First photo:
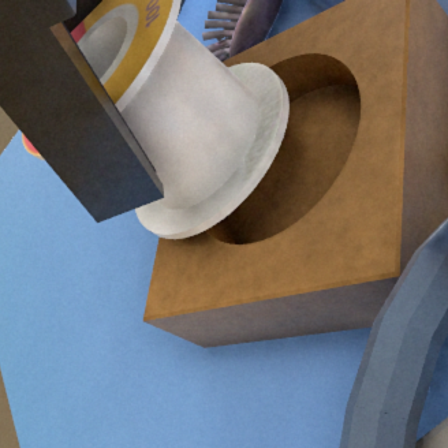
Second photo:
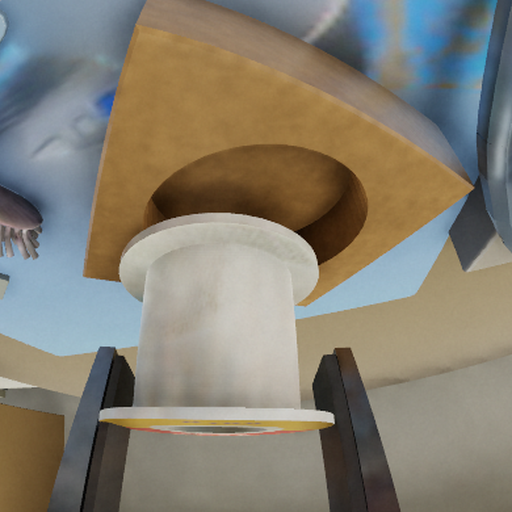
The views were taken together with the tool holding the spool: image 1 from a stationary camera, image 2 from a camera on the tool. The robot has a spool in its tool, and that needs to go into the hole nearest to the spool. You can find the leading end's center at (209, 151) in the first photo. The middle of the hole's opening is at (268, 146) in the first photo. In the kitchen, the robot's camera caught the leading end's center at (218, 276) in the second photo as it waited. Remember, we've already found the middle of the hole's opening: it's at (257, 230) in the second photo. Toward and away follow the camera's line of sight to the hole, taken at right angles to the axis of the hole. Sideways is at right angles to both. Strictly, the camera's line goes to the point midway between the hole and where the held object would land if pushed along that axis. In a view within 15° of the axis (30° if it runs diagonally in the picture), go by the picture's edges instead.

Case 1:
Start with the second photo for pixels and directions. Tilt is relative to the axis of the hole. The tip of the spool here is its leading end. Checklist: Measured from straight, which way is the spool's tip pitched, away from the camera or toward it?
The tip is pitched 2° away from the camera.

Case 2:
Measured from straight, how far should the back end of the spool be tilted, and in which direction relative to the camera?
2°, away from the camera

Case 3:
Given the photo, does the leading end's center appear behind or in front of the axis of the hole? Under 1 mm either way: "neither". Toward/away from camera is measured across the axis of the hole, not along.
behind

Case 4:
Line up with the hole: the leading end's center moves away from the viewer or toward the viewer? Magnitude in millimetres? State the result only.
toward, 14 mm

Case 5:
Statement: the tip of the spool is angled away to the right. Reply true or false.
true

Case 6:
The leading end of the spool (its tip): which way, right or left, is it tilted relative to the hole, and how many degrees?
Right, 4°

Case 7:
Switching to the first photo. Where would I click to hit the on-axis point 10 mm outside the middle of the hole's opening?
(241, 125)

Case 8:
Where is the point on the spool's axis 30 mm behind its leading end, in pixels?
(120, 79)

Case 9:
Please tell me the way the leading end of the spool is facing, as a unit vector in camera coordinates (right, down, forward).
[0.66, 0.45, 0.60]

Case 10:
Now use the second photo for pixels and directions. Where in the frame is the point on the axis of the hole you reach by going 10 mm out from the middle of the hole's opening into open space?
(262, 270)

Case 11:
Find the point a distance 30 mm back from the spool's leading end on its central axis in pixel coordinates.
(216, 395)

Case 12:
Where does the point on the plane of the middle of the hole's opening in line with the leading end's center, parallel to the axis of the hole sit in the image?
(218, 264)

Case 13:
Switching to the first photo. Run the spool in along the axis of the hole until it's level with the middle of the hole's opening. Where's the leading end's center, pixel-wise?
(218, 157)

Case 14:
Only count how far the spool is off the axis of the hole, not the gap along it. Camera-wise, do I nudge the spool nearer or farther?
nearer

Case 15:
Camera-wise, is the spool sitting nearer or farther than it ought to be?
farther

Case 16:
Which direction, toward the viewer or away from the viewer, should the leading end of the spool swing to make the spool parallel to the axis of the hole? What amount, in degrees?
away, 3°

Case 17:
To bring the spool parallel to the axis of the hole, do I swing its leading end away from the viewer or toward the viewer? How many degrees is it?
away, 3°
